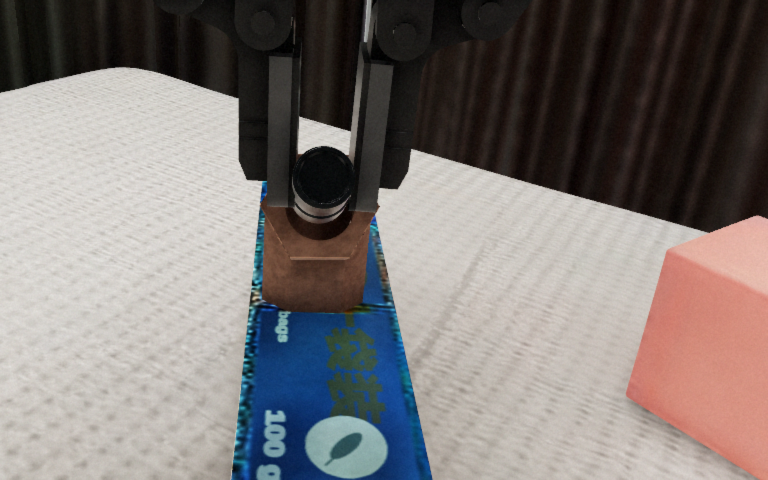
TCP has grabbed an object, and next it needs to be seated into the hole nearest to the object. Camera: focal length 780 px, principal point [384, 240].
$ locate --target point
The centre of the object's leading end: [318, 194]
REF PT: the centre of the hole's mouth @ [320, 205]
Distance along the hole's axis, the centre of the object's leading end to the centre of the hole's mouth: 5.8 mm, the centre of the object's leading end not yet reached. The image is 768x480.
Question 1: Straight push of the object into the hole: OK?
Not yet. Shift the object 2.5 mm down in the image. Then guide it straight in.
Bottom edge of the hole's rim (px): [320, 240]
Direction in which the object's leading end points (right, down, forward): [-0.11, 0.03, 0.99]
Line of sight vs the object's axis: 5°
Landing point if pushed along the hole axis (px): [318, 196]
